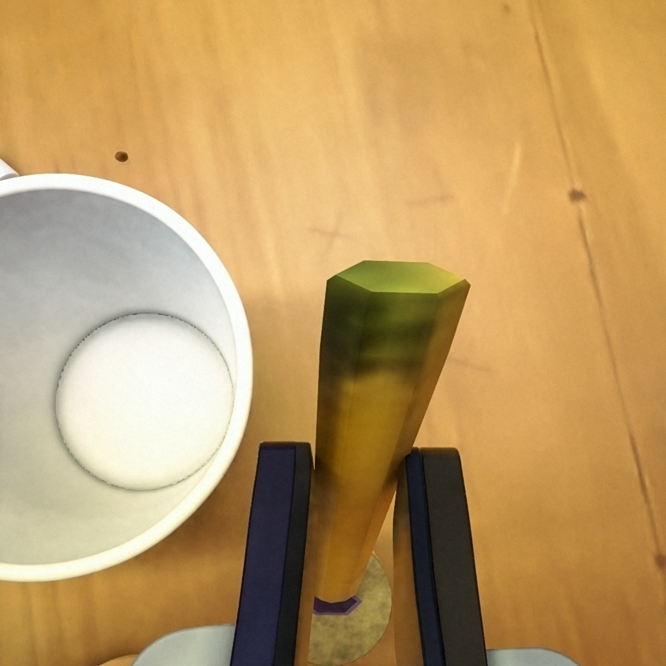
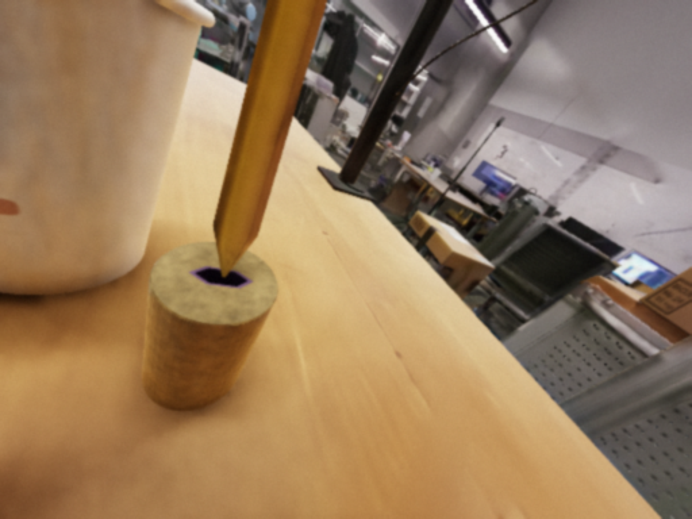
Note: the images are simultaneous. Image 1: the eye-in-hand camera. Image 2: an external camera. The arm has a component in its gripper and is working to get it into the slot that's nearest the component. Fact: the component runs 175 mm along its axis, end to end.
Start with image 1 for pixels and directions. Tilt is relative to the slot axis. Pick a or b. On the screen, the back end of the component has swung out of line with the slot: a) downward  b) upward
b
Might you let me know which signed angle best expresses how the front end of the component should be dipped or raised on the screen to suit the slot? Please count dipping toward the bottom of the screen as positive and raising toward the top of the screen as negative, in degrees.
-18°
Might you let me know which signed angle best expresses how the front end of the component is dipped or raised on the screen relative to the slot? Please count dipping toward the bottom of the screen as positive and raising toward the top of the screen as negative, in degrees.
+18°
